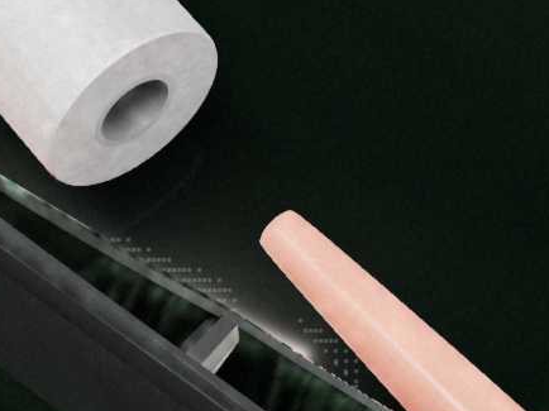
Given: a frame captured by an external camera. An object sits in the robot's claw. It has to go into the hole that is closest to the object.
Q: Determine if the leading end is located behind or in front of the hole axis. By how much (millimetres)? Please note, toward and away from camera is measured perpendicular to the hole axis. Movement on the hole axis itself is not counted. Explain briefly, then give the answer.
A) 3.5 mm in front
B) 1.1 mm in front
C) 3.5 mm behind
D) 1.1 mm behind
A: Leading end at [271, 222], hole at [135, 110]
Gap along the axis ≈ 27.7 mm
Pushed straight in, it lands at [148, 83]
Its miss has a component of 12.1 px toward the viewer
Scale that way ≈ 3.41 px/mm
Offset = 12.1 / 3.41 = 3.5 mm
Answer: A
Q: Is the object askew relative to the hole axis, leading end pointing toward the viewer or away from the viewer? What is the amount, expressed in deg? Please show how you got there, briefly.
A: If it were straight, the object would be seen about 67° from end-on
It's seen about 71° from end-on
Its rear end leans 71 - 67 = 4° away from the viewer, so its leading end points toward the viewer
Answer: Toward, 4°
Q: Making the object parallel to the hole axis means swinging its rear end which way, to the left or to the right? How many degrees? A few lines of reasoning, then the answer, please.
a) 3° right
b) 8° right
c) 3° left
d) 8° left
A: Leading end at [271, 222]
30 mm back along its center line: [429, 378]
If it were straight, that would be at [416, 385]
The difference has a component of 14.1 px to the right
At about 7.83 px/mm, that's 14.1 / 7.83 = 1.8 mm
Its rear end leans asin(1.8 / 30) = 3° that way, so its leading end points to the left
Answer: c
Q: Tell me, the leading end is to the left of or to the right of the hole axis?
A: Right
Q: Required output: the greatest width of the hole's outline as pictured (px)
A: 82 px
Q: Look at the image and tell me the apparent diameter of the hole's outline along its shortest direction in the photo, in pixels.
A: 38 px
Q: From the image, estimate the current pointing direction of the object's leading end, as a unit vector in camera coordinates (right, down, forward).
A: [-0.68, -0.68, 0.28]
